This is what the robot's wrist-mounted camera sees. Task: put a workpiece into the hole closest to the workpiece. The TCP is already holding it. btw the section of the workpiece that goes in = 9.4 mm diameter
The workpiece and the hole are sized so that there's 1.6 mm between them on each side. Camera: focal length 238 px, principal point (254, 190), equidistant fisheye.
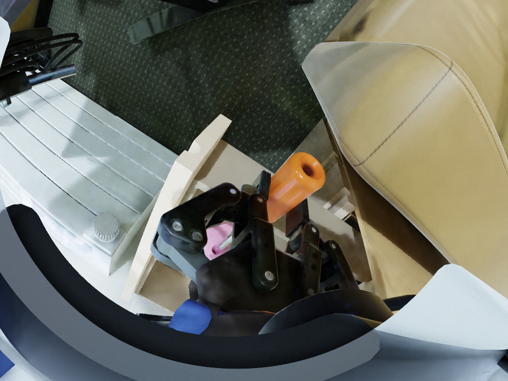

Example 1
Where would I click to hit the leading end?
(217, 248)

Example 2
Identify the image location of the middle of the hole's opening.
(216, 250)

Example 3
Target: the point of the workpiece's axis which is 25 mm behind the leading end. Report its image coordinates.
(224, 243)

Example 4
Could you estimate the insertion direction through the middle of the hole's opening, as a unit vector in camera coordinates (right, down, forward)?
[-0.47, 0.46, 0.75]

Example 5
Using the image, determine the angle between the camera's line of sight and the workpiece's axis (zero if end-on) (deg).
25.6

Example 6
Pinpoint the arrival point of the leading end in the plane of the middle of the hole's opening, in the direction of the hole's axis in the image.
(217, 248)

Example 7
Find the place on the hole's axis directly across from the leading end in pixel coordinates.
(216, 249)

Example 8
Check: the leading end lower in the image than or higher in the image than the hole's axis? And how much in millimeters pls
2.2 mm higher

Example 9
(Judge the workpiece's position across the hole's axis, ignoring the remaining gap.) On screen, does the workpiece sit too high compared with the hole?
Yes

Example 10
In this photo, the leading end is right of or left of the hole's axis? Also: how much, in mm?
2.1 mm right

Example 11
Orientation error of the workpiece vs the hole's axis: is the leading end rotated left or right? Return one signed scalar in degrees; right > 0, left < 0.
1.2

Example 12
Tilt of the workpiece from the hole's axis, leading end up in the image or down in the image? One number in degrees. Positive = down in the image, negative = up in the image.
1.0
